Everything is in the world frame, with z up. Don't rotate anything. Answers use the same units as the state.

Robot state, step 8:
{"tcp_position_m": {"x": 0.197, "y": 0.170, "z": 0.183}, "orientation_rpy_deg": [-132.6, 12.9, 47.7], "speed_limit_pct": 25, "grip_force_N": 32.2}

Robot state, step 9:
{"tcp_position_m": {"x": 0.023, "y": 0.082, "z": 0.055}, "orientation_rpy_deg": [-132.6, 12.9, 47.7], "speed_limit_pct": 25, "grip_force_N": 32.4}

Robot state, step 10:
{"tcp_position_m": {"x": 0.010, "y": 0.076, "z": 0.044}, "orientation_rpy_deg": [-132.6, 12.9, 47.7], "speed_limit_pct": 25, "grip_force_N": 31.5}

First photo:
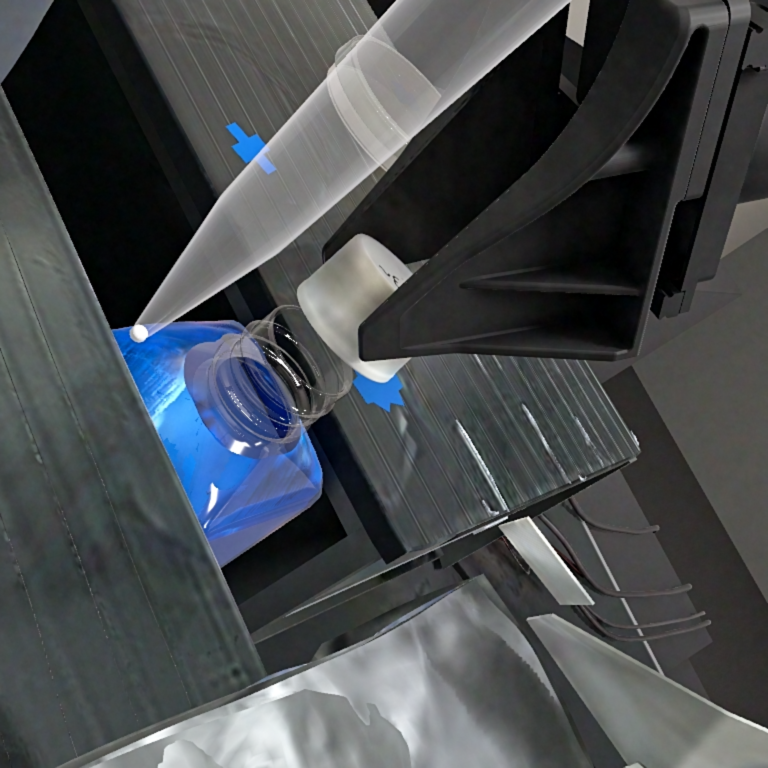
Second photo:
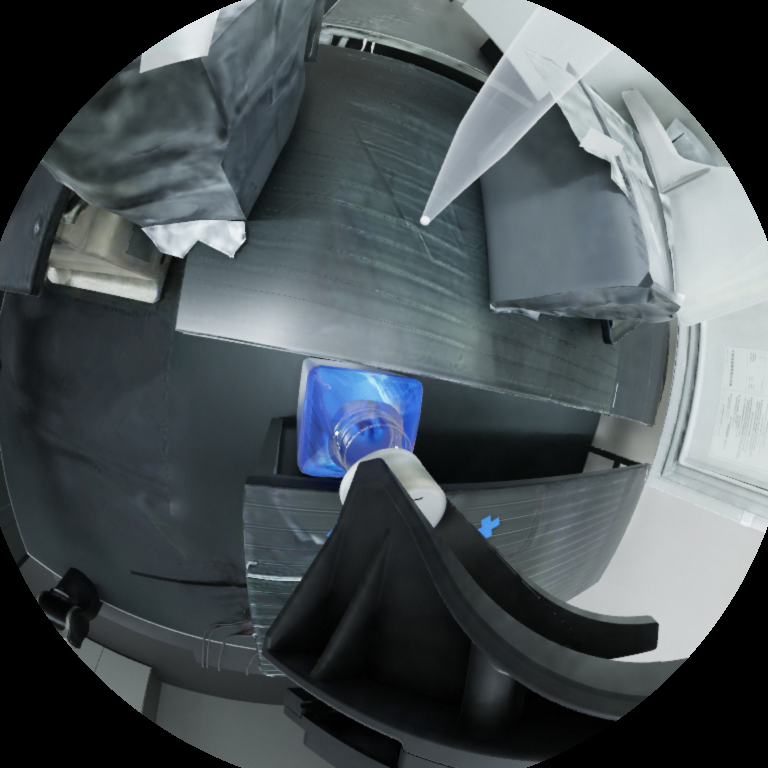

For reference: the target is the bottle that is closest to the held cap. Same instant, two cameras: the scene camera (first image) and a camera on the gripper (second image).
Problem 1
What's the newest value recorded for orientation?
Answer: [-132.6, 12.9, 47.7]
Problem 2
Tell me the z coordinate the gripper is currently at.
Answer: 0.044 m
